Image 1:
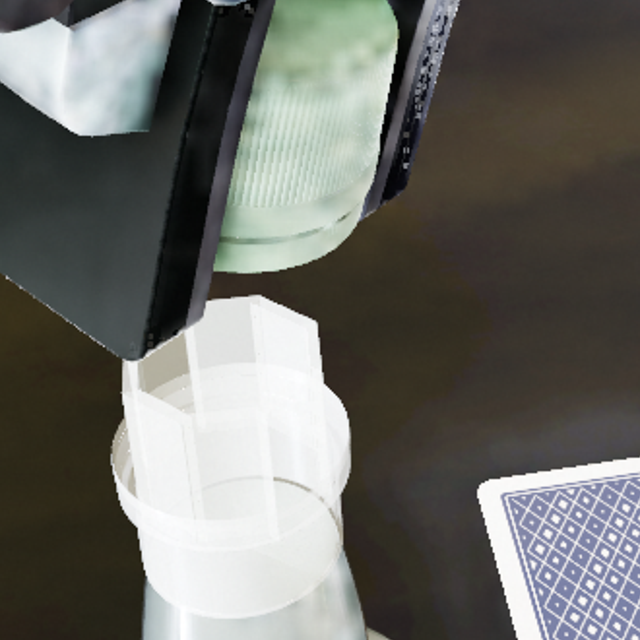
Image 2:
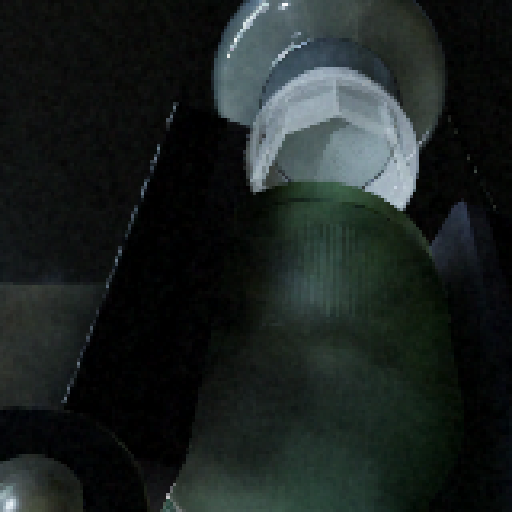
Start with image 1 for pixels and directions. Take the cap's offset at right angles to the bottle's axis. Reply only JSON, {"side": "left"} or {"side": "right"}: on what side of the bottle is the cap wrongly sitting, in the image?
{"side": "right"}

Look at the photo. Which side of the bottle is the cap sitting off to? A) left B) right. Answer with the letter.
B

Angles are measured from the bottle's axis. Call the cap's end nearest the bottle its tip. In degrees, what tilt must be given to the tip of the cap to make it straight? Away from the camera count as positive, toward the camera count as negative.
-5°

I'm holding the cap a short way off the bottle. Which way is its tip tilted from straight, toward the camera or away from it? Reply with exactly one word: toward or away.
away

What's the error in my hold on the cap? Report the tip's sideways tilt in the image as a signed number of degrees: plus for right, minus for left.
-12°

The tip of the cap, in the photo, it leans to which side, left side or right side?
left

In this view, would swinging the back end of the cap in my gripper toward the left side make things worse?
No

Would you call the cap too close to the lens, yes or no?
Yes
